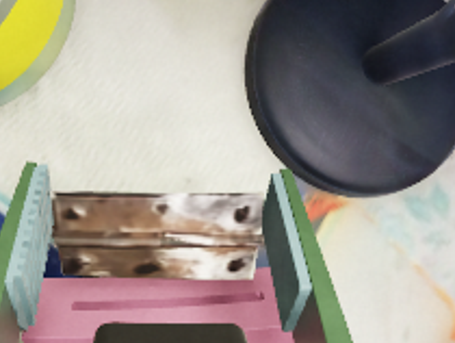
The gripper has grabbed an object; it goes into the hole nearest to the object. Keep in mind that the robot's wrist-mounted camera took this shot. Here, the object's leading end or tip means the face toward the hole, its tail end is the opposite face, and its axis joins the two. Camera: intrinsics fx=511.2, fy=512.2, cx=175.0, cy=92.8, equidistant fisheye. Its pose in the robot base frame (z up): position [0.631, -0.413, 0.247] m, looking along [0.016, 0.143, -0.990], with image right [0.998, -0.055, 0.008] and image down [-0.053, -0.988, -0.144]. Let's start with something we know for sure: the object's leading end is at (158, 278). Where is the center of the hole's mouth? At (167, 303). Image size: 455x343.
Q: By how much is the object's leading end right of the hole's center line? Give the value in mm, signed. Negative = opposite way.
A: -2.6
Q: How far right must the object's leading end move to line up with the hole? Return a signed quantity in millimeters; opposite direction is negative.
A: 2.6
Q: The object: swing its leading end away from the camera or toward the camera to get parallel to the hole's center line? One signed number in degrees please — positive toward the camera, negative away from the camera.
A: 1.4
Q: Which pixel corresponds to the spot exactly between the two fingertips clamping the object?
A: (157, 196)
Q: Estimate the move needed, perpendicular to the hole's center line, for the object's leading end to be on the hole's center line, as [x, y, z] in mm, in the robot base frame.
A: [2.6, 0.4, -0.7]
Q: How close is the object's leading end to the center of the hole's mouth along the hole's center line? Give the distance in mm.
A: 14.8 mm
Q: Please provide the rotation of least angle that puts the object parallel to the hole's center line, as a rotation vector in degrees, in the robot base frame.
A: [-1, -3, 5]
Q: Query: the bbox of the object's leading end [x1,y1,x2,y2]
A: [63, 272, 252, 280]
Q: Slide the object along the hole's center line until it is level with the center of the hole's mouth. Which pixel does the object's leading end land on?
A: (160, 304)
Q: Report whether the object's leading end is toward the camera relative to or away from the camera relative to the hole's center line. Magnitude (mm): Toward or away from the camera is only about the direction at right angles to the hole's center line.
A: Toward, 0.7 mm
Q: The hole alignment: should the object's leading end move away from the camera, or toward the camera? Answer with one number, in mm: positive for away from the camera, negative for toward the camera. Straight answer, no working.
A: 0.7
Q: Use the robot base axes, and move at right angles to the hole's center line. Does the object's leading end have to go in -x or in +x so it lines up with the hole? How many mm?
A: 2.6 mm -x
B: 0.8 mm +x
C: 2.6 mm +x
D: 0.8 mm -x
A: C
